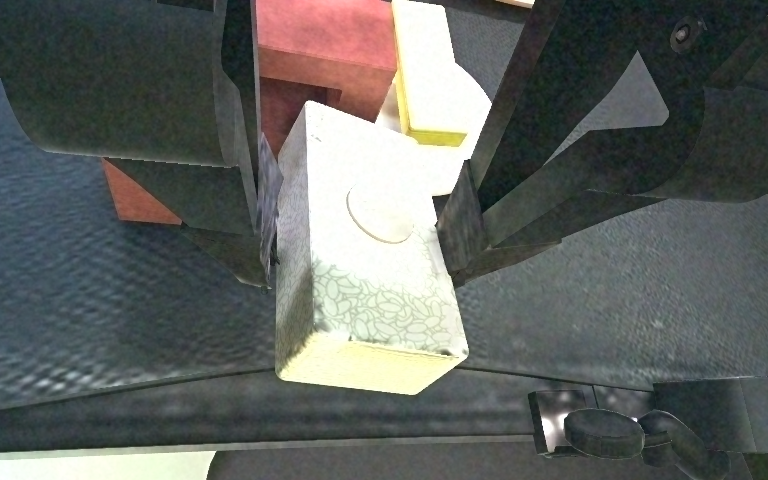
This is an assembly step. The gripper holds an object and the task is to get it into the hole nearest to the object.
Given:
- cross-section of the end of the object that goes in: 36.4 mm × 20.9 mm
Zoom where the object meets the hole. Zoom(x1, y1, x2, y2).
zoom(120, 0, 590, 470)
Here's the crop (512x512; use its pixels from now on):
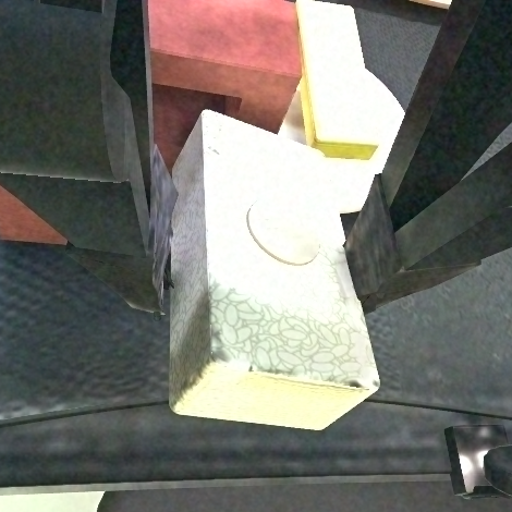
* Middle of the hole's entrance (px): (161, 116)
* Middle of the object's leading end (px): (249, 158)
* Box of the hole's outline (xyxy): [83, 71, 242, 153]
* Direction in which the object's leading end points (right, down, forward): [-0.13, -0.78, 0.61]
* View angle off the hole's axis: 48°
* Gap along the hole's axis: 8.1 mm
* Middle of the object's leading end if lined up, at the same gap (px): (160, 140)
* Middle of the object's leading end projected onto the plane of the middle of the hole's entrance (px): (248, 134)
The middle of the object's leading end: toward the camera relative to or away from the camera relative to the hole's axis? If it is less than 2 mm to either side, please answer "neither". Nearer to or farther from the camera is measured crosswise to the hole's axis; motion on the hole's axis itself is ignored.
Away
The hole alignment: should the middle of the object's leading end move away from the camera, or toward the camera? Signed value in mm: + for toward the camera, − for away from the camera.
5.9
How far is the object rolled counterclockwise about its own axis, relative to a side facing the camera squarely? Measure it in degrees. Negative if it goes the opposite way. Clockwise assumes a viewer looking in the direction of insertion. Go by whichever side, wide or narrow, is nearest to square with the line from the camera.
-33
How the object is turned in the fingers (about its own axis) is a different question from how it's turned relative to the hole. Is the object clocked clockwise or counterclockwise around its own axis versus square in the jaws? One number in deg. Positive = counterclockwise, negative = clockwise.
-17
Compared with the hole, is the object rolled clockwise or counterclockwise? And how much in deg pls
Clockwise, 14°
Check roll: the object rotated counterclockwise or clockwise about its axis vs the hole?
Clockwise
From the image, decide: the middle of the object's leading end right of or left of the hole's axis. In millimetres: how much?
Right, 23.0 mm
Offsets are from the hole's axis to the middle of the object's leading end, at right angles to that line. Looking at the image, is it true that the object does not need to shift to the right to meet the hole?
Yes
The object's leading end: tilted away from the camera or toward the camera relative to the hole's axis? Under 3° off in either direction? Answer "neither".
Away
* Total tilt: 11°
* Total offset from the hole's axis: 23.7 mm
